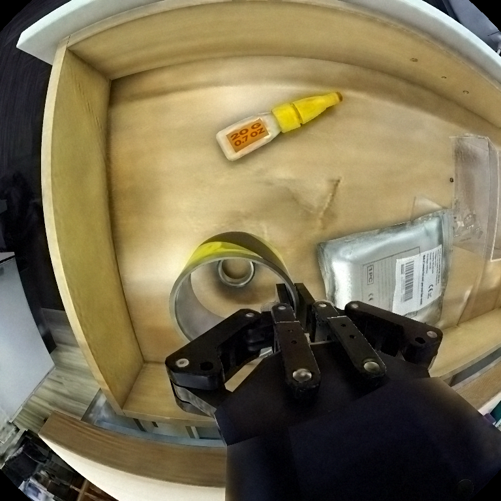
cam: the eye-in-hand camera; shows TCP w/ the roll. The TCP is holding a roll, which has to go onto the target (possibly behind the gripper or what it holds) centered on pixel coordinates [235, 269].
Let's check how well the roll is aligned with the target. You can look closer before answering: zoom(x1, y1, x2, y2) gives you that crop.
zoom(150, 200, 300, 350)
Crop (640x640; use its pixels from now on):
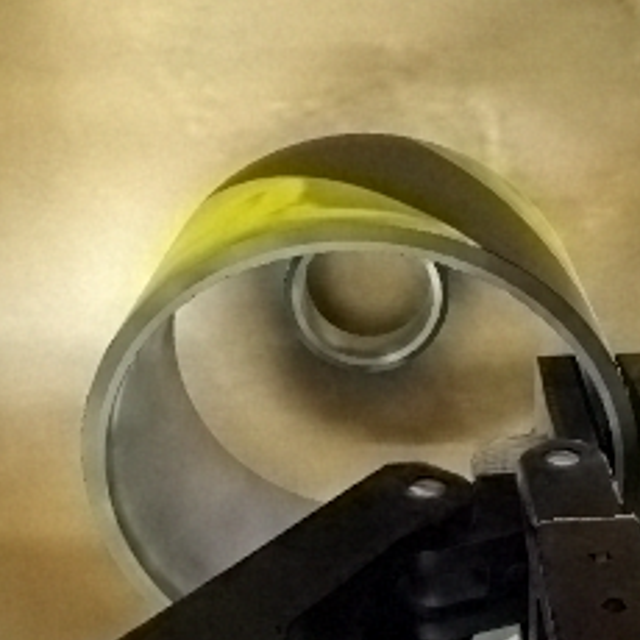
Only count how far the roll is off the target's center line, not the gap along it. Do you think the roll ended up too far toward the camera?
No
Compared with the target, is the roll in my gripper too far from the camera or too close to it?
It's too far from the camera.
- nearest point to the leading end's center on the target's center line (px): (364, 315)
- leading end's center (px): (367, 345)
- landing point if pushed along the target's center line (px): (369, 325)
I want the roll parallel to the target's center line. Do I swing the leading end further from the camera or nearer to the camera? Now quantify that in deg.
2.9 degrees further
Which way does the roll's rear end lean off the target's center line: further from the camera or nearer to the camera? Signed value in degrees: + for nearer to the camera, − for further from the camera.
-2.9
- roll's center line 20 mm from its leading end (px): (364, 393)
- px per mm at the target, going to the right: 4.8
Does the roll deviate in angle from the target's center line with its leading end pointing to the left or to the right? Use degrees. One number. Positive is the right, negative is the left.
-0.3
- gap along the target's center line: 11.0 mm
